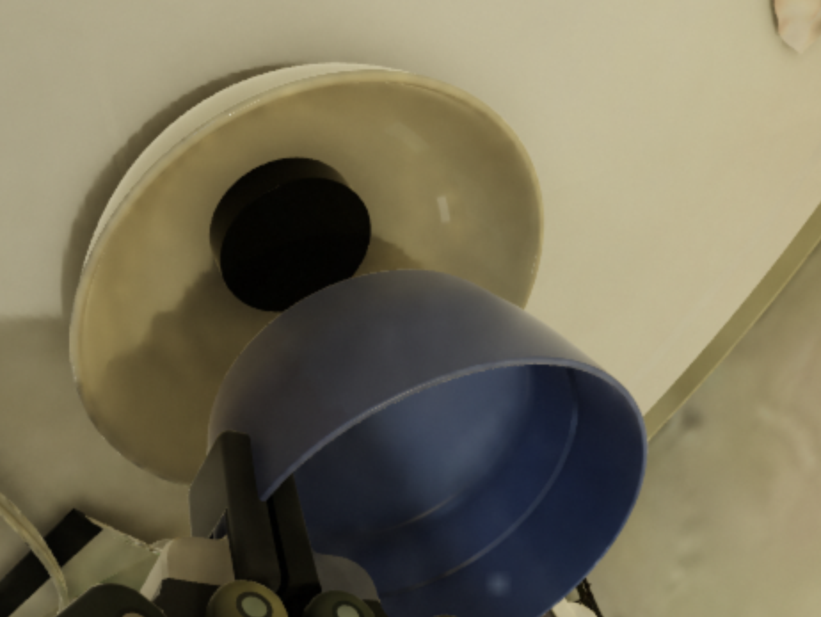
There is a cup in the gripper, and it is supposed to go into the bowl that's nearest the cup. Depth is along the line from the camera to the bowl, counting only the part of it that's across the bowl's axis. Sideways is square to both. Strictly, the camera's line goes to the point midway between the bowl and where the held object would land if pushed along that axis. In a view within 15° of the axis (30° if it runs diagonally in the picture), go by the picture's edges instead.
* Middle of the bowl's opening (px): (332, 323)
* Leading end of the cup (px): (377, 418)
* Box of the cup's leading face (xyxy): [207, 266, 524, 535]
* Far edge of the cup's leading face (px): (432, 507)
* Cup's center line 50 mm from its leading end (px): (454, 545)
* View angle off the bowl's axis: 46.8°
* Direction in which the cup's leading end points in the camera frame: [-0.33, -0.35, 0.88]
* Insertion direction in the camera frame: [-0.40, -0.51, 0.76]
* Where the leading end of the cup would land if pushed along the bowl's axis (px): (352, 376)
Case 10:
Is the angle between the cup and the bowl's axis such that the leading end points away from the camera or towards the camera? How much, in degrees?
Away, 12.0°
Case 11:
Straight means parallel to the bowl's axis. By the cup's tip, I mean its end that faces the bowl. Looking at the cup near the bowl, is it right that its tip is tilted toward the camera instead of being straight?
No
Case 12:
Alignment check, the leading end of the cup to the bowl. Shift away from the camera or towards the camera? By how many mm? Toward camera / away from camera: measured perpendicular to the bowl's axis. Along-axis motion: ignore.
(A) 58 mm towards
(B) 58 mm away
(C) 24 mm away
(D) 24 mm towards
D
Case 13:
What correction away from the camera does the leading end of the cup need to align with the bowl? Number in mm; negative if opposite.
-24
